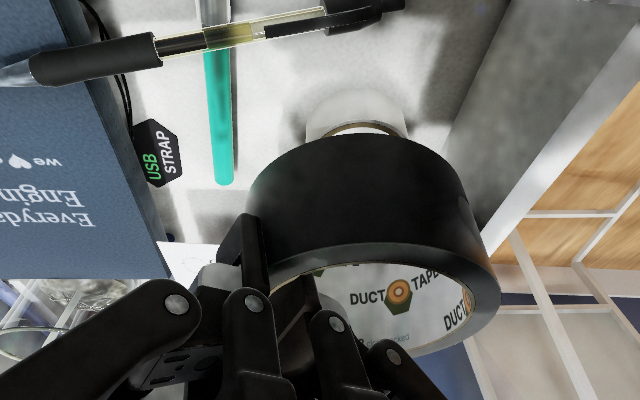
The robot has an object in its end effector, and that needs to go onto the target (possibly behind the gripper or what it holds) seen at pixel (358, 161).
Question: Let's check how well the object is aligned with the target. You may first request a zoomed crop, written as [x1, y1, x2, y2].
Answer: [140, 70, 470, 400]
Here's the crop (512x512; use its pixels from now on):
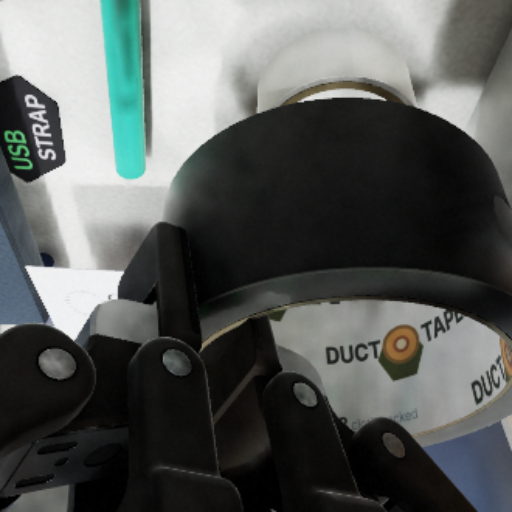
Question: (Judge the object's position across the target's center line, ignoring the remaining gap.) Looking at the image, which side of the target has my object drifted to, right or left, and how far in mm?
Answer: Left, 4.8 mm
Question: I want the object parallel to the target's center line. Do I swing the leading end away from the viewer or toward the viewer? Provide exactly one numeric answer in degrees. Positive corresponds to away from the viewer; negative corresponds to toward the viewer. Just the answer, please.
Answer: -2
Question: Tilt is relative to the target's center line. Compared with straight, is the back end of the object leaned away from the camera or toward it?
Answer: Toward the camera
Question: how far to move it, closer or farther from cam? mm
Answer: closer, 14.2 mm
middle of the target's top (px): (338, 142)
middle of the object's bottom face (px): (330, 226)
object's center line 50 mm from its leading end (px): (345, 392)
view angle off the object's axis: 52°
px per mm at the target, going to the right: 3.4
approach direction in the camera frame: [-0.02, -0.77, 0.63]
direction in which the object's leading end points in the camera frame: [-0.01, -0.76, 0.65]
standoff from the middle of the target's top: 20.1 mm
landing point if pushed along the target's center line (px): (326, 175)
